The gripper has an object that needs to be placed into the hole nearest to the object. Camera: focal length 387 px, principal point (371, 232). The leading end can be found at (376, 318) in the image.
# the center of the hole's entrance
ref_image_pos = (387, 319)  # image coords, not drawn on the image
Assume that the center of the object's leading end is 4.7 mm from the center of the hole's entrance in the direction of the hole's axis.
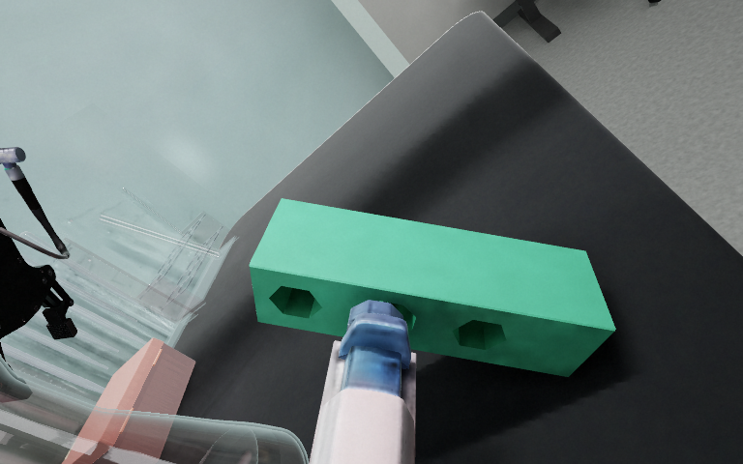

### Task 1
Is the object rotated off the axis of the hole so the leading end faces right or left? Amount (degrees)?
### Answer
left, 2°
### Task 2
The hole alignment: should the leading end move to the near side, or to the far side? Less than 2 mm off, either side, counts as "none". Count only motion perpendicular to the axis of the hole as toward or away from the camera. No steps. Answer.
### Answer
far side
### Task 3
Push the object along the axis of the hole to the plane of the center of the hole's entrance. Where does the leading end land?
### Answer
(377, 306)
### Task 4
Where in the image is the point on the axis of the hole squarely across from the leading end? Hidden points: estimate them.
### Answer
(385, 330)
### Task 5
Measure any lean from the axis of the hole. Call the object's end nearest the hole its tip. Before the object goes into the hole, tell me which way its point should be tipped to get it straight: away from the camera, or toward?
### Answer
Toward
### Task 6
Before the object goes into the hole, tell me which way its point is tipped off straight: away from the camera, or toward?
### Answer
Away
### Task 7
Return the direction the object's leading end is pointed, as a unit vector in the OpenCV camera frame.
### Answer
[0.09, -0.59, 0.80]
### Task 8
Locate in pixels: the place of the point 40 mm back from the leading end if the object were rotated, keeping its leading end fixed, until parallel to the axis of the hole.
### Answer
(357, 451)
